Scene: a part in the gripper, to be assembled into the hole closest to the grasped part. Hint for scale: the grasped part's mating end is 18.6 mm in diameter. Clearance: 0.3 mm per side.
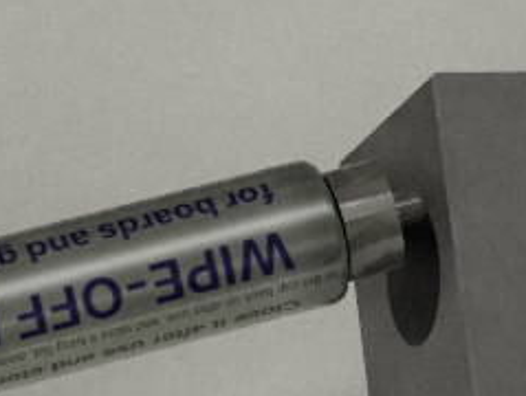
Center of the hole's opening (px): (412, 272)
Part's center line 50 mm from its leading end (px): (45, 300)
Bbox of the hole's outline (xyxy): [385, 197, 440, 347]
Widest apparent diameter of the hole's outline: 150 px
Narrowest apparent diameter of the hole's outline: 54 px
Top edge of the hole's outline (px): (410, 197)
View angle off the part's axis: 74 deg
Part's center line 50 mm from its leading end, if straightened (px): (42, 211)
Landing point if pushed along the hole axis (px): (438, 201)
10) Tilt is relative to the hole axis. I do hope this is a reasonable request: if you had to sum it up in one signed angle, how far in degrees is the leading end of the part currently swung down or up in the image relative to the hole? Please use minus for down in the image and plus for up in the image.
+13°
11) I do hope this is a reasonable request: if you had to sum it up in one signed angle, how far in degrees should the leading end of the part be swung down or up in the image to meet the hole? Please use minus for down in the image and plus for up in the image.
-13°
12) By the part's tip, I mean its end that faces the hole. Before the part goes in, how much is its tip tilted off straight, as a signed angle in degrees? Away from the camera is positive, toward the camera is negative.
-5°
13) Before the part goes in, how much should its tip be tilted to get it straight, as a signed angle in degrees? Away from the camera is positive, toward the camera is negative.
+5°
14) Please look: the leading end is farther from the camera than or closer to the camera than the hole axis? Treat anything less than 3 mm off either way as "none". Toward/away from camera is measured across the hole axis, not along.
Closer
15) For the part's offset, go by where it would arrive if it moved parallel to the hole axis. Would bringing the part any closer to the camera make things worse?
Yes
